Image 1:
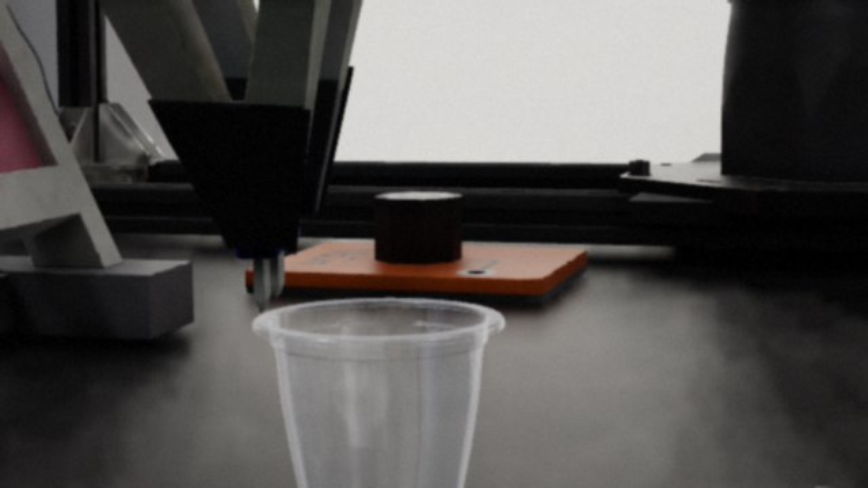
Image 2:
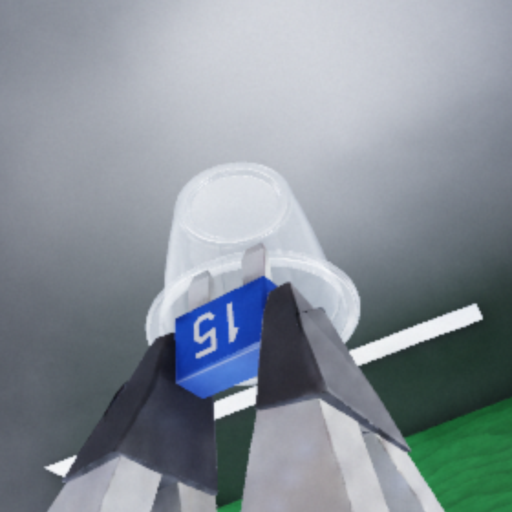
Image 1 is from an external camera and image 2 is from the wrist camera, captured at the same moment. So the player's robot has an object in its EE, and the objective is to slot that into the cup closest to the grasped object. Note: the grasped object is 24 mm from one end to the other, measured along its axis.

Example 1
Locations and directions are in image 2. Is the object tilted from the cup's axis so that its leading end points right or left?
Right

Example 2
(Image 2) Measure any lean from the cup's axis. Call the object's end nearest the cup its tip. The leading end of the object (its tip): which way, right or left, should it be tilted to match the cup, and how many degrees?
Left, 3.5°
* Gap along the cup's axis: 0.6 mm
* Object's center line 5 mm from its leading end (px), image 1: (269, 276)
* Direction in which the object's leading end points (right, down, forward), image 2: [-0.03, -0.80, 0.60]

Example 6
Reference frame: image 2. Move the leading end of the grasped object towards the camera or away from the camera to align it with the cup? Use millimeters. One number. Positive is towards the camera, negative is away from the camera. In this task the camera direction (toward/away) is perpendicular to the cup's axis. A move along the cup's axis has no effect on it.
-22.8

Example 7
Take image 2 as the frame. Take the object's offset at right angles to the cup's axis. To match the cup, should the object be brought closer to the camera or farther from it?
Farther
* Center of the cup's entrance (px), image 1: (379, 316)
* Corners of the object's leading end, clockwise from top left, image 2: (189, 276), (260, 239), (265, 243), (194, 279)
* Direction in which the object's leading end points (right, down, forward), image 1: [0.02, 0.98, 0.19]
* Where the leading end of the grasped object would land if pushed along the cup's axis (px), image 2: (226, 257)

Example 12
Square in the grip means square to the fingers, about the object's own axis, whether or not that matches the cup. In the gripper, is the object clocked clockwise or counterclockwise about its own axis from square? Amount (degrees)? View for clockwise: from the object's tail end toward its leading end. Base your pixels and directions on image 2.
Clockwise, 0.5 degrees
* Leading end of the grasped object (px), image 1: (270, 303)
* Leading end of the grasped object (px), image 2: (226, 260)
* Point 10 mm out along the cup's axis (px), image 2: (260, 369)

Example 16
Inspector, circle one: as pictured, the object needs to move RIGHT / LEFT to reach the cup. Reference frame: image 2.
Right
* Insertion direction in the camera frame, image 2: [-0.09, -0.77, 0.63]
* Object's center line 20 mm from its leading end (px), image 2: (233, 353)
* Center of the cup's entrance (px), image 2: (253, 328)
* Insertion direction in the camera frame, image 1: [0.01, 0.99, 0.12]
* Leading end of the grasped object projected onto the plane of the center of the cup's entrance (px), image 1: (270, 307)

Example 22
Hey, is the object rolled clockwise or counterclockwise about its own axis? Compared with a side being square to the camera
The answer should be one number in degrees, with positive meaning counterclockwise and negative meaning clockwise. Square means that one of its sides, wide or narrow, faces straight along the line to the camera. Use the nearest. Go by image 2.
+34.5
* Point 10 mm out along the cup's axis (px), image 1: (378, 259)

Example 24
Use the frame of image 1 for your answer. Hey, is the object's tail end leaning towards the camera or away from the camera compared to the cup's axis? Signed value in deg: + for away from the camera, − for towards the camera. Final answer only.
-4.1

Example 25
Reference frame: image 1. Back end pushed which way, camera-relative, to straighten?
Away from the camera.

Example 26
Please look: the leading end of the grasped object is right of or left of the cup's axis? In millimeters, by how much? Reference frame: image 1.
Left, 19.1 mm

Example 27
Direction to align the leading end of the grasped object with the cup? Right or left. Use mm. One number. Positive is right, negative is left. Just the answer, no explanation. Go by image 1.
+19.1
